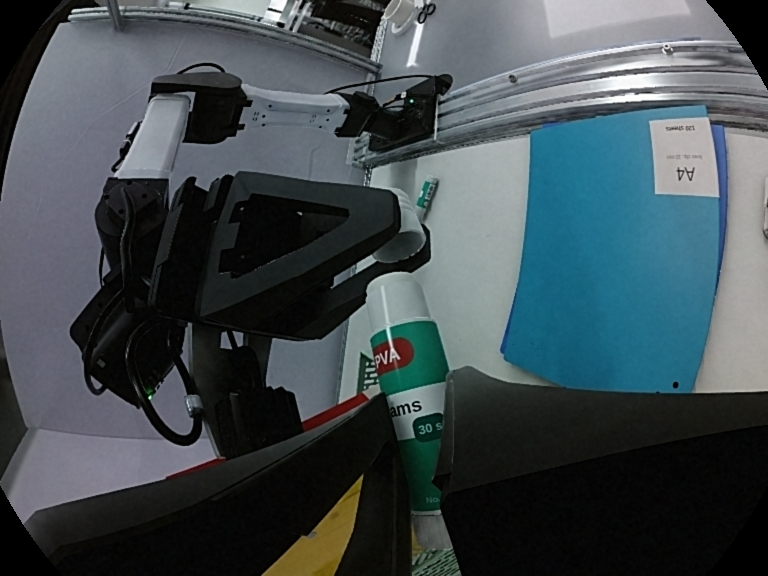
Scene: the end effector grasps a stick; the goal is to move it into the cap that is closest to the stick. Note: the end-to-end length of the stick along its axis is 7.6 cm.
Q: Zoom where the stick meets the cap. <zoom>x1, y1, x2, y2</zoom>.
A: <zoom>150, 180, 520, 550</zoom>
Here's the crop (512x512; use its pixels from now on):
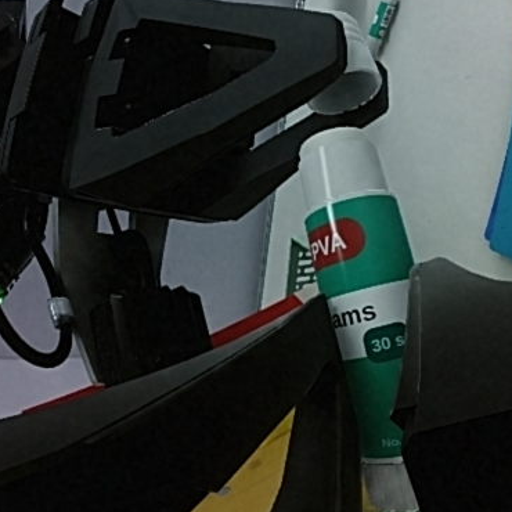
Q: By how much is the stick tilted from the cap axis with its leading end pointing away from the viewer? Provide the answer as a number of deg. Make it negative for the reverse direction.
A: 1
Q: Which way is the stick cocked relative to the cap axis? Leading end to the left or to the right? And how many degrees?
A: Right, 4°
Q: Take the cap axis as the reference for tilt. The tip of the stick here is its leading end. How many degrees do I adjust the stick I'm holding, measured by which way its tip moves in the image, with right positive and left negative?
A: -4°
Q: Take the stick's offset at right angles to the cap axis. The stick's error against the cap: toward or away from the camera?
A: Toward
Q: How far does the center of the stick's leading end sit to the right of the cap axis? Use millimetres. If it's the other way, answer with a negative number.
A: -6.4
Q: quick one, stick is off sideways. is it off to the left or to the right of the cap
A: to the left
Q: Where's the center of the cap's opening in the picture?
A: x=344, y=93
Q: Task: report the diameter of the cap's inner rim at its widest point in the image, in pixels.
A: 70 px
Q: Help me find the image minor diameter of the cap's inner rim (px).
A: 36 px
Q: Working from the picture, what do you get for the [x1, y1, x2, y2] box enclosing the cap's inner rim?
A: [310, 70, 378, 112]
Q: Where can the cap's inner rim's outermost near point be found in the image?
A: x=339, y=74
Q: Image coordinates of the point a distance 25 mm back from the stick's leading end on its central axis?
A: x=361, y=254
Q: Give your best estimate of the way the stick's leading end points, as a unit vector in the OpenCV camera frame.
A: [-0.21, -0.88, 0.43]
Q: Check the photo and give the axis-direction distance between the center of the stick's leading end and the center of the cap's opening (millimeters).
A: 15.1 mm
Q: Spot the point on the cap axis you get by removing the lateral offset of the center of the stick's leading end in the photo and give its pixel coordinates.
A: x=364, y=145
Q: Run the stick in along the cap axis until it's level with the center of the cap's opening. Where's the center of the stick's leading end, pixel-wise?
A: x=315, y=88
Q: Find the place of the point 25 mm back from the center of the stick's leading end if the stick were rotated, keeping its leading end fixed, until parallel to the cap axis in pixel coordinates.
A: x=369, y=252
